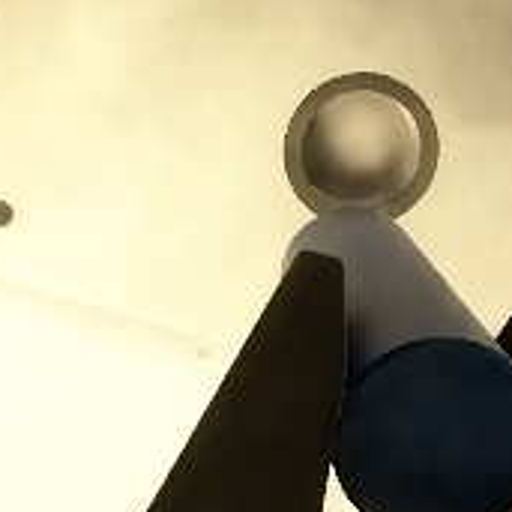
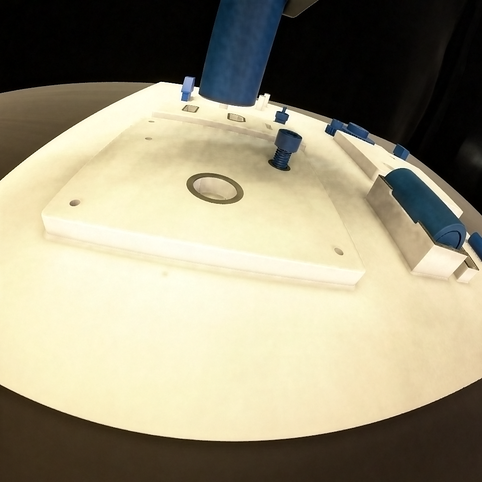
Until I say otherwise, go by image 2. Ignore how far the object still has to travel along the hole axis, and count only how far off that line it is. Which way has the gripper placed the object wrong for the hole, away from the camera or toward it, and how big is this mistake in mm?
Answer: Toward the camera, 10.4 mm.
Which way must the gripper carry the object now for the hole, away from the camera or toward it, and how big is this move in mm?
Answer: Away from the camera, 10.4 mm.
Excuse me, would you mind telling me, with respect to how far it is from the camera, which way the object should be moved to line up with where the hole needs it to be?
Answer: Farther from the camera
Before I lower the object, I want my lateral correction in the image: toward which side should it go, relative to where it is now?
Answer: The right.
